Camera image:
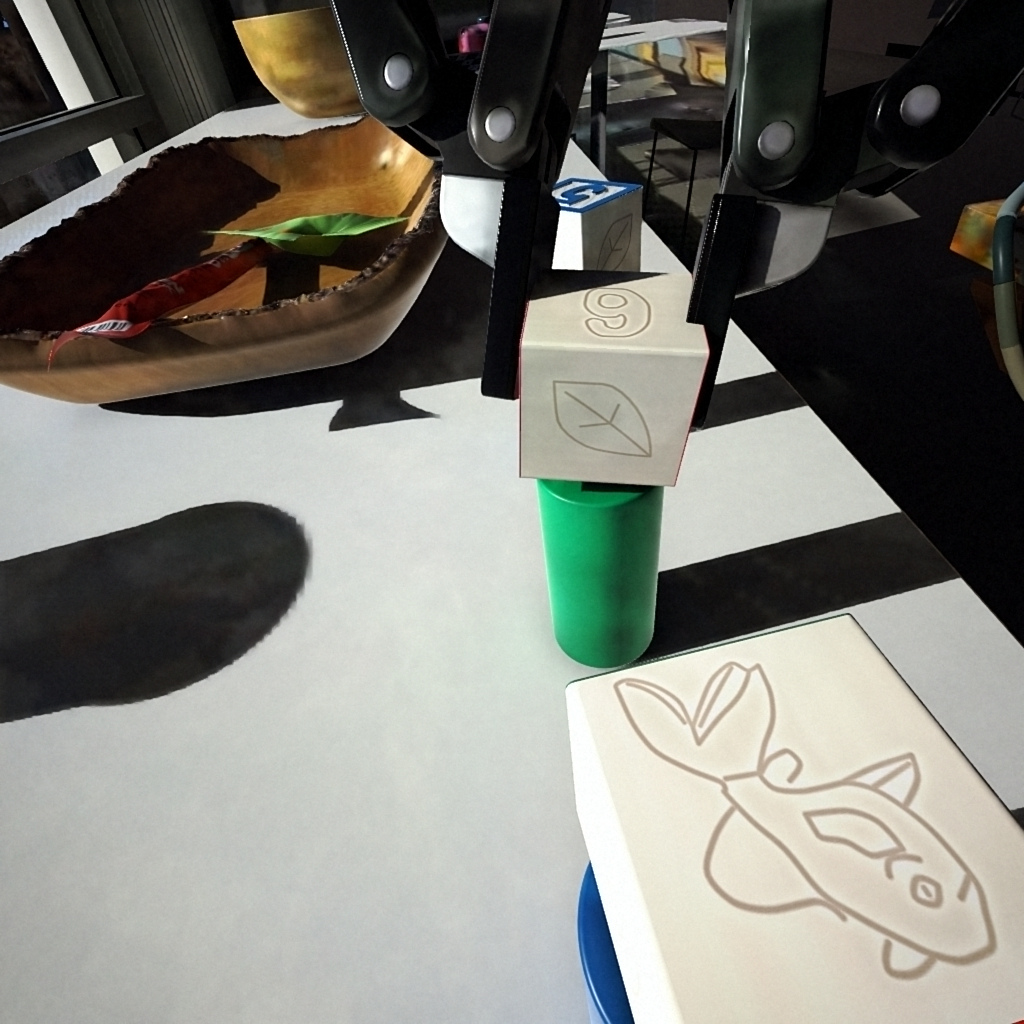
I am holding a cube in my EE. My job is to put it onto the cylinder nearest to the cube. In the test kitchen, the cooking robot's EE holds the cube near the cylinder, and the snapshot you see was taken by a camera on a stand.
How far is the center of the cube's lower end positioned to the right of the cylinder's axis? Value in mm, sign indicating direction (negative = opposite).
-0.5

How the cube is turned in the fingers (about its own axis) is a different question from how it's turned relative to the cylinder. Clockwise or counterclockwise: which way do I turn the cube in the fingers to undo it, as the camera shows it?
clockwise

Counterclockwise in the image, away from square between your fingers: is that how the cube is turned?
Yes

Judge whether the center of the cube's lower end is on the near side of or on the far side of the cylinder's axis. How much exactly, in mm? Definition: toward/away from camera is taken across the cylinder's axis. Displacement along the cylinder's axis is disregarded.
Far side, 0.2 mm

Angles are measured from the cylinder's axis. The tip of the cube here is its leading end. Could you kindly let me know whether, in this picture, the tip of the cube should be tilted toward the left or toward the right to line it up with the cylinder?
The tip should be tilted toward the right.

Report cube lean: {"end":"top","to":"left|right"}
{"end":"top","to":"right"}

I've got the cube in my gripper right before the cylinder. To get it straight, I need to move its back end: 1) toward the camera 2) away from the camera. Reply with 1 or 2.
2

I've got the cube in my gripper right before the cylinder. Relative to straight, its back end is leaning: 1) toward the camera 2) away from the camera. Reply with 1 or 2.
1
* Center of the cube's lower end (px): [596, 437]
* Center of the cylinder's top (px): [599, 461]
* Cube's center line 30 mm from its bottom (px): [613, 304]
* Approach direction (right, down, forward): [0.11, 0.74, 0.66]
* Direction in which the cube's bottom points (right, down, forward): [0.01, 0.70, 0.72]
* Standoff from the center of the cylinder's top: 6.2 mm
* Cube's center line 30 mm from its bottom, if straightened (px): [594, 300]
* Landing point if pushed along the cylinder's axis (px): [597, 460]
